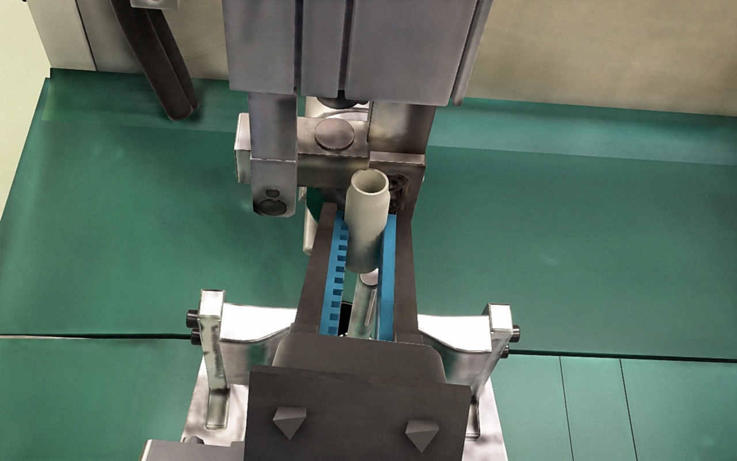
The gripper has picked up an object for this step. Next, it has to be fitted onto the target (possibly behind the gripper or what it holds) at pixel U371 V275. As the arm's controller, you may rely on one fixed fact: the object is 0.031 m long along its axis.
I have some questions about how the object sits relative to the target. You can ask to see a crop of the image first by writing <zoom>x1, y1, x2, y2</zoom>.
<zoom>290, 190, 430, 330</zoom>
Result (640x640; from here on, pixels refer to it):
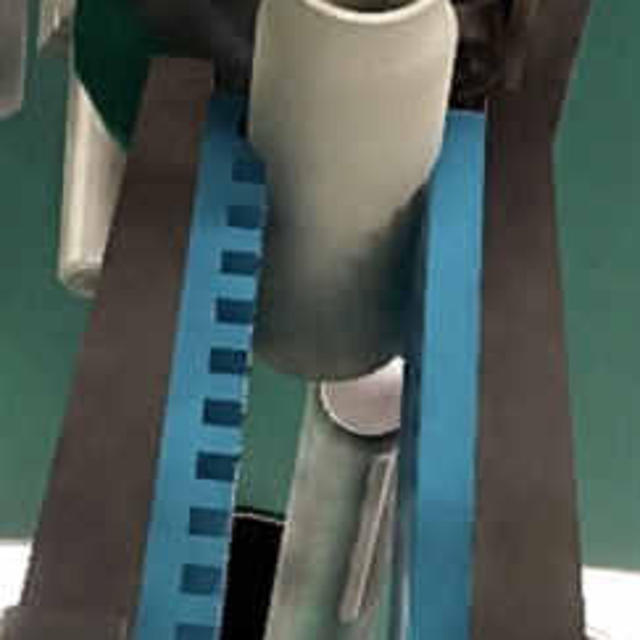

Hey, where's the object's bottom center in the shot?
[322, 315]

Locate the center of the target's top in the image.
[370, 389]

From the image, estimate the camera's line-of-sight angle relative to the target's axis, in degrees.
29

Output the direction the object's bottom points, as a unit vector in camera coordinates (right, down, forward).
[-0.08, 0.65, 0.75]

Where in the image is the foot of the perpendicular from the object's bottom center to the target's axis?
[379, 345]

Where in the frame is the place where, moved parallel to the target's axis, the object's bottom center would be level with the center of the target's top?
[315, 359]

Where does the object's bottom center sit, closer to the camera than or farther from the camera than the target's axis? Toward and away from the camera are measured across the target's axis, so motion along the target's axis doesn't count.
Farther

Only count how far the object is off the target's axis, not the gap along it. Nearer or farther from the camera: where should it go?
nearer

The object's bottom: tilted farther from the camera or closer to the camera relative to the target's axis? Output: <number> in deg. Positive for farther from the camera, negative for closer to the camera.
-9

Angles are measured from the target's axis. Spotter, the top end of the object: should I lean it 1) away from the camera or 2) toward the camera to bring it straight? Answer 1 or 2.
2

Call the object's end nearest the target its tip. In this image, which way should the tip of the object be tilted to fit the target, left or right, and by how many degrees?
Left, 2 degrees

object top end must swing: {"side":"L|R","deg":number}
{"side":"R","deg":2}
